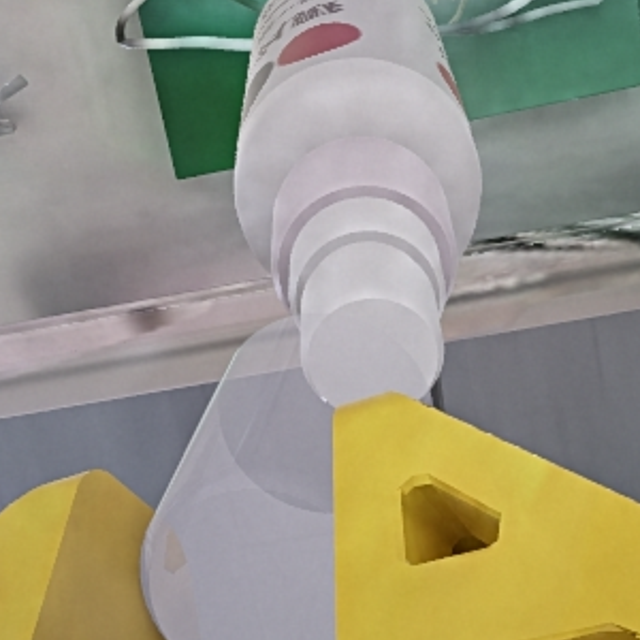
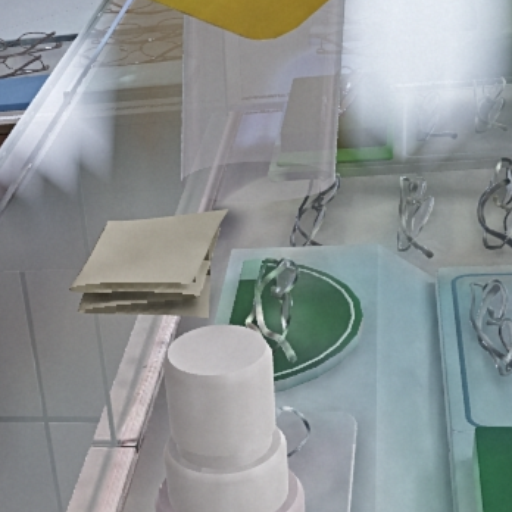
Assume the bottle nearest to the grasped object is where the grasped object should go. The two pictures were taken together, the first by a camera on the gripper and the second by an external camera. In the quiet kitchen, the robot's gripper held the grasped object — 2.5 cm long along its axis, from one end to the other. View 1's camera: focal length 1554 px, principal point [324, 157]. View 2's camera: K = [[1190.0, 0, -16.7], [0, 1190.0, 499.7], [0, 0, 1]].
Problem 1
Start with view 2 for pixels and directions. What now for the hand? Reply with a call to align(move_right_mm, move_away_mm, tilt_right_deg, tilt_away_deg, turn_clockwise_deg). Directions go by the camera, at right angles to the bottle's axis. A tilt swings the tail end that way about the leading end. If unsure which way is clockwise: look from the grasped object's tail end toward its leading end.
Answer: align(-5.5, -2.3, -5, -7, 0)
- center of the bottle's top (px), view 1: [371, 358]
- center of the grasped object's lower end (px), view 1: [325, 414]
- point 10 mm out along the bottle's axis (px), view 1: [374, 412]
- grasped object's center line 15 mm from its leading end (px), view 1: [291, 512]
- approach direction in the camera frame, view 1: [0.01, -0.31, 0.95]
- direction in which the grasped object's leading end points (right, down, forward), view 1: [0.15, -0.27, 0.95]
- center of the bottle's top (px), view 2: [216, 348]
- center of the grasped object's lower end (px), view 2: [256, 180]
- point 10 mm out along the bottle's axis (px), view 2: [211, 271]
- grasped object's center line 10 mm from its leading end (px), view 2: [260, 85]
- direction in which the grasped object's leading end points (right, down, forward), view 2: [0.08, 0.87, 0.49]
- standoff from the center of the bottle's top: 19.2 mm
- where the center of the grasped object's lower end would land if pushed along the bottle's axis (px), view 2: [263, 334]
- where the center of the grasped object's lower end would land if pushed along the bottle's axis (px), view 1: [326, 311]
